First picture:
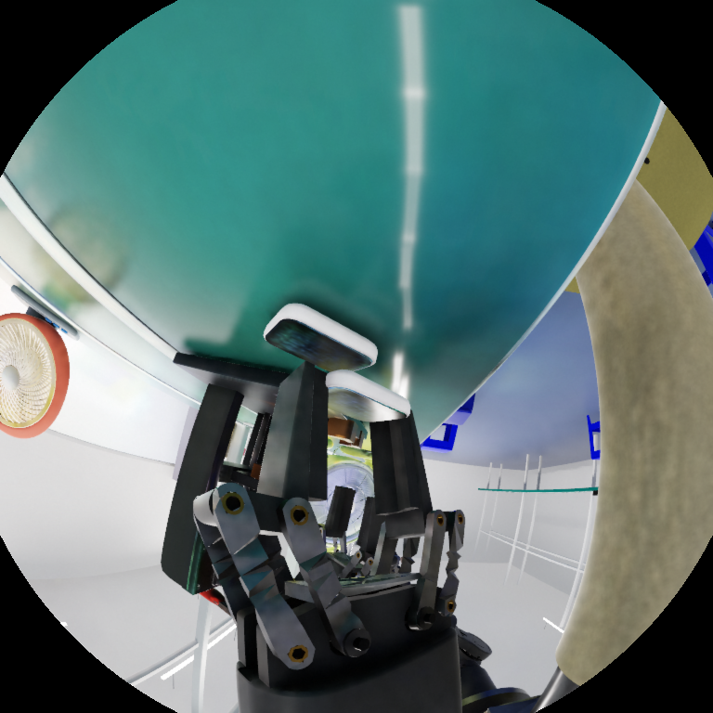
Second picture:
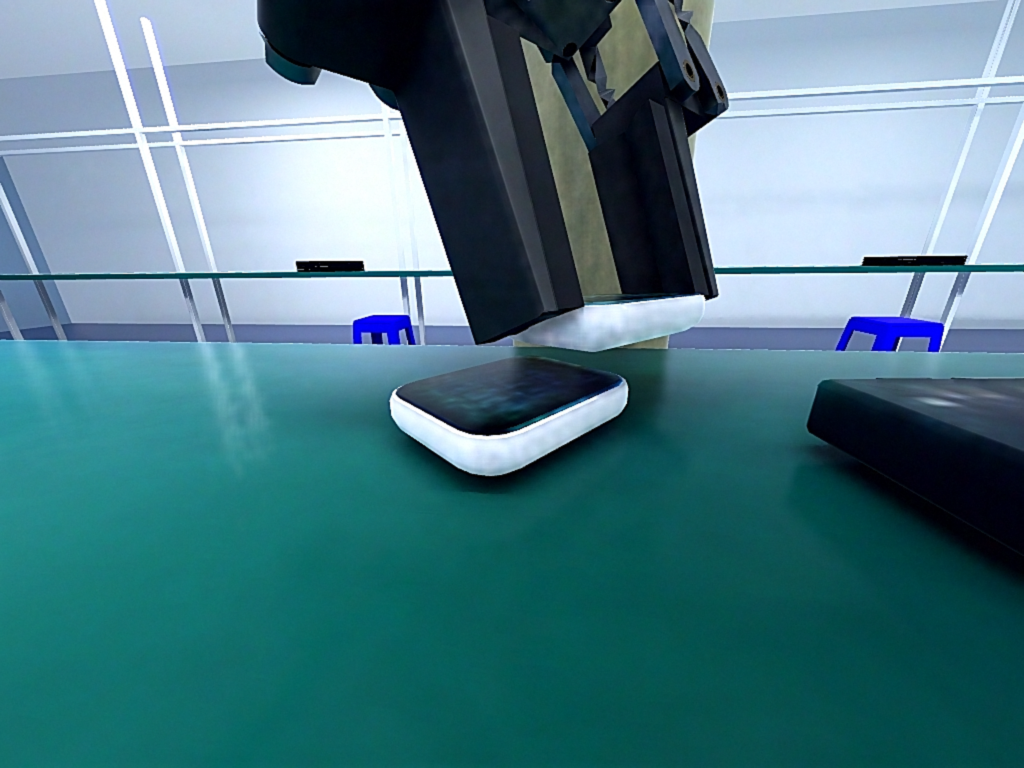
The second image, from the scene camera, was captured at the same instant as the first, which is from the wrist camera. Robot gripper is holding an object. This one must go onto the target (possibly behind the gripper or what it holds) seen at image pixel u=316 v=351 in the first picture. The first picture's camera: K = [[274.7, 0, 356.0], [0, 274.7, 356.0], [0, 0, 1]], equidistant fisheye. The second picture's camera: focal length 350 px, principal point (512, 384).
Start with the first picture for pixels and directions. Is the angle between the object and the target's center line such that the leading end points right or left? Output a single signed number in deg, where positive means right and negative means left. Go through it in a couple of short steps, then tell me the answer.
Leading end at (359, 387)
10 mm back along its center line: (355, 406)
If it were straight, that would be at (354, 406)
The difference has a component of 0.9 px right
At about 2.06 px/mm, that's 0.9 / 2.06 = 0.4 mm
Its tail end leans asin(0.4 / 10) = 2° that way, so its leading end points left
So: -2

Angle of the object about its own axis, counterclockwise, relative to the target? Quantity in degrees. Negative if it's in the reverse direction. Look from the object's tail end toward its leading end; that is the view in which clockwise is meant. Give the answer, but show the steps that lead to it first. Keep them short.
Across its leading end, its midline runs from (325, 371) to (387, 400)
Matched to the target, that would run from (323, 372) to (389, 400)
So it's rolled about 5° clockwise
So: -5

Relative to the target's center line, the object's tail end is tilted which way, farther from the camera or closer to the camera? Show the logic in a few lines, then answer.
If it were straight, the object would be seen about 73° from end-on
It's seen about 70° from end-on
Its tail end leans 73 - 70 = 3° closer to the camera, so its leading end points farther from the camera
So: closer

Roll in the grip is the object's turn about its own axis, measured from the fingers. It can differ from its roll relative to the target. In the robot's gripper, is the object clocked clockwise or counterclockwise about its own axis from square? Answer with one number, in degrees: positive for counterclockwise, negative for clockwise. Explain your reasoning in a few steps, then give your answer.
Across its leading end, its midline runs from (325, 371) to (387, 400)
Square in the fingers, that would run from (325, 371) to (387, 400)
So it's rolled about 0°
So: 0

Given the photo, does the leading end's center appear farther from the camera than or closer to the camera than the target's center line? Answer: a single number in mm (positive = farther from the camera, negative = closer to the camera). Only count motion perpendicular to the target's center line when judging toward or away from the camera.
15.8

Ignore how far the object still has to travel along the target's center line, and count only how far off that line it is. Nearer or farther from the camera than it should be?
farther
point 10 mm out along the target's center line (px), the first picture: (310, 371)
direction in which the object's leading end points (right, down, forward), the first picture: [0.17, -0.88, 0.45]
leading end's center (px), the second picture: (599, 338)
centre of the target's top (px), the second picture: (513, 382)
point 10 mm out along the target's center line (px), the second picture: (513, 338)
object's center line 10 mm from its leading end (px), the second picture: (600, 300)
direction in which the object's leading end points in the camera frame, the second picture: [0.05, 0.96, 0.27]
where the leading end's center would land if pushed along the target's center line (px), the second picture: (597, 361)
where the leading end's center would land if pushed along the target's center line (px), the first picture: (361, 376)

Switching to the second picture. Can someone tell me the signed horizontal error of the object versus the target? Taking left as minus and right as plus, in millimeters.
+20.4 mm
